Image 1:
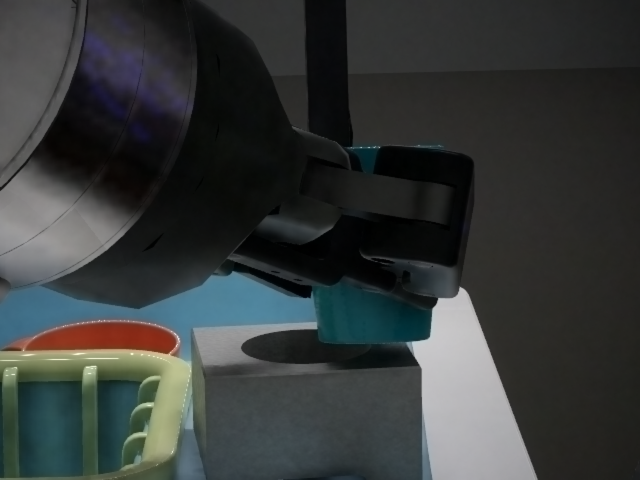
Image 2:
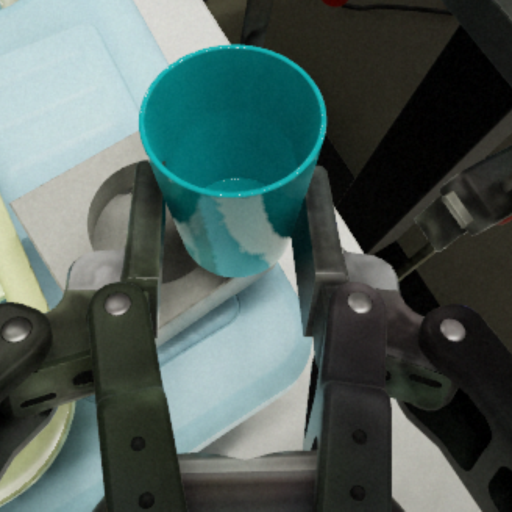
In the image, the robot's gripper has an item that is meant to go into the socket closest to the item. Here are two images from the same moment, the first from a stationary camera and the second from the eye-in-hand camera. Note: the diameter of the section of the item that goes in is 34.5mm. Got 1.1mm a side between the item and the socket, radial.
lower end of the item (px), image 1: (374, 340)
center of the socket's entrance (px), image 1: (306, 346)
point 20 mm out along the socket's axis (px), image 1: (304, 277)
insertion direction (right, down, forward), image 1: [0.02, 0.97, 0.23]
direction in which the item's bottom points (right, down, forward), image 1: [0.03, 1.00, 0.02]
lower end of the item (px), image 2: (237, 227)
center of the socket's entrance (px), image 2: (153, 219)
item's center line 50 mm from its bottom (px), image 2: (233, 122)
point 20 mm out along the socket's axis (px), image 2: (152, 196)
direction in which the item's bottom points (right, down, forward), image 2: [-0.02, 0.56, 0.83]
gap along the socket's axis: 5.1 mm
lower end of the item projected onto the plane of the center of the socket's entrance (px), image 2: (235, 232)
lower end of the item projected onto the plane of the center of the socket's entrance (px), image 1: (374, 358)
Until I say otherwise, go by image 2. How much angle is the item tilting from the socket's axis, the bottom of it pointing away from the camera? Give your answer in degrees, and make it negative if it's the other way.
-10
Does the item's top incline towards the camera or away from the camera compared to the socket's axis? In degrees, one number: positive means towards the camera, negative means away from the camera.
-10
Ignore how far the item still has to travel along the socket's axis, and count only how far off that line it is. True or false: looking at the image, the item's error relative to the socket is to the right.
True
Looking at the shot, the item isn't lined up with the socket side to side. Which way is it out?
Right
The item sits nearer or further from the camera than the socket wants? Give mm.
Nearer, 1.1 mm.
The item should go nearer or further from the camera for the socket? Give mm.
Further, 1.1 mm.
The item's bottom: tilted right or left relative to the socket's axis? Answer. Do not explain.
right
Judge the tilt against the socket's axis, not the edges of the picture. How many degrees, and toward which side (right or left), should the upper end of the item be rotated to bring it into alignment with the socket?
7° to the right
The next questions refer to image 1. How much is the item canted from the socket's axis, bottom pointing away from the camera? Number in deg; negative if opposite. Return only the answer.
-12
